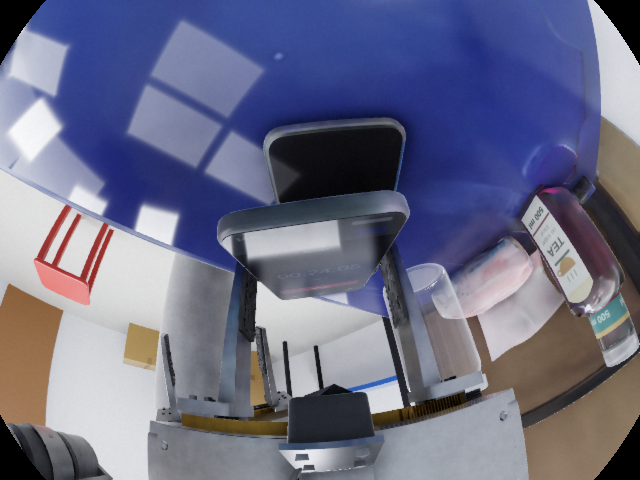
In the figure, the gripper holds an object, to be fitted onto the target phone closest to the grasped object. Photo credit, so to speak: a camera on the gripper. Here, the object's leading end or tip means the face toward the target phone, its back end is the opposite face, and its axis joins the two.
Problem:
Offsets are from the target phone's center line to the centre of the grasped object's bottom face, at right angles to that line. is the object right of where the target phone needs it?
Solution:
no
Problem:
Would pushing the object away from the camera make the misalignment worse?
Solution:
No
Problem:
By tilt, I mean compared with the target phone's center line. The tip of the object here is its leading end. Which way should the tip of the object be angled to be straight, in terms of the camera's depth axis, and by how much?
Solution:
Away from the camera, 16°
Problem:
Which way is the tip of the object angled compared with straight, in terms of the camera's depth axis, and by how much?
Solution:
Toward the camera, 16°
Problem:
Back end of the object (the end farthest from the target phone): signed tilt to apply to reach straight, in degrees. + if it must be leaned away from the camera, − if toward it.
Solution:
-16°
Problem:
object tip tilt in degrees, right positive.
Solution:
2
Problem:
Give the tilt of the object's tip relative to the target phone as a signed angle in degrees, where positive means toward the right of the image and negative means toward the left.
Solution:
+2°
